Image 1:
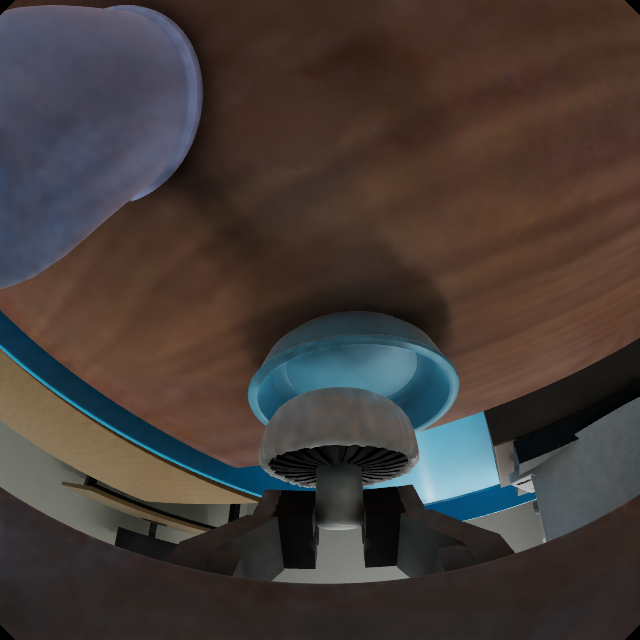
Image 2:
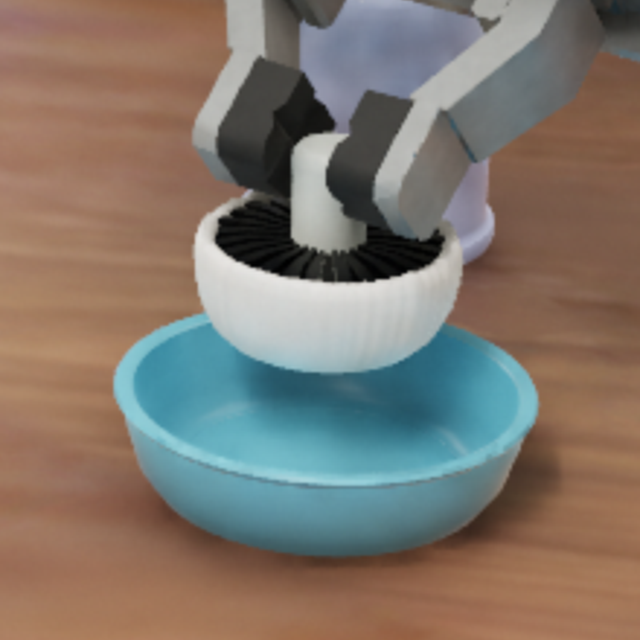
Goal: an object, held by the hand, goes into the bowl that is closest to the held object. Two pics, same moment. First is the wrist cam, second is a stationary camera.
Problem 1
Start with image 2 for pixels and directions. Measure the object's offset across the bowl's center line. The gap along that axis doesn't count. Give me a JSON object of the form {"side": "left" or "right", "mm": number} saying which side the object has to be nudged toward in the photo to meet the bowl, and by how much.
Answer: {"side": "right", "mm": 1}
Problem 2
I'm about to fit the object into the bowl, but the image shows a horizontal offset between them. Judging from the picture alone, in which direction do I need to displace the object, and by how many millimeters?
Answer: Right, 1 mm.
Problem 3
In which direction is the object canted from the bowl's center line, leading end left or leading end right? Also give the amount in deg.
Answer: 0 degrees
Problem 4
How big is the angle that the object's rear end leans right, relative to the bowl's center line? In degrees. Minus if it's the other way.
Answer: 0
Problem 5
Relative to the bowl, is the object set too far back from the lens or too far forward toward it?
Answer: Too far back from the lens, 9 mm.
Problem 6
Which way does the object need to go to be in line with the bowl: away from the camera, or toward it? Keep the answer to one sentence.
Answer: It needs to go toward the camera.
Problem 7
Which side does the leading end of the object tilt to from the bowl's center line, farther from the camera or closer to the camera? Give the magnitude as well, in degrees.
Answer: 0 degrees
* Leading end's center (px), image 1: (338, 414)
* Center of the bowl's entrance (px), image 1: (354, 409)
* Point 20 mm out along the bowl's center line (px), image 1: (357, 463)
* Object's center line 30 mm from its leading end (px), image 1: (339, 508)
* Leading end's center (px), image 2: (323, 335)
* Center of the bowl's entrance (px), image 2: (325, 385)
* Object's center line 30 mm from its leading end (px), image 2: (331, 174)
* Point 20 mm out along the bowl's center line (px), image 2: (332, 278)
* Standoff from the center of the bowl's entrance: 5 mm
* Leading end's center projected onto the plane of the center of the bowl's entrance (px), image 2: (321, 363)
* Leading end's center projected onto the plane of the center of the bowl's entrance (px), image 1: (337, 399)
